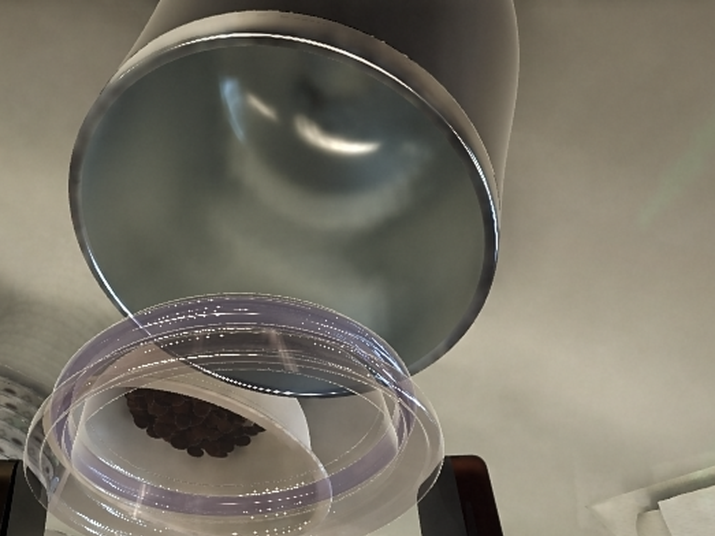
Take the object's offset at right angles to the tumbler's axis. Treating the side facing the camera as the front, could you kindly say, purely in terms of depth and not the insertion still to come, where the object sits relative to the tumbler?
Behind it

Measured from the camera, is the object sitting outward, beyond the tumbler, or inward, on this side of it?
Outward

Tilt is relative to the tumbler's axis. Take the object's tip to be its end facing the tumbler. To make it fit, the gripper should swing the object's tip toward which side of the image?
Right

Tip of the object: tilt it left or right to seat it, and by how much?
Right by 15.9°

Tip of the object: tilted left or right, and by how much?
Left by 15.9°
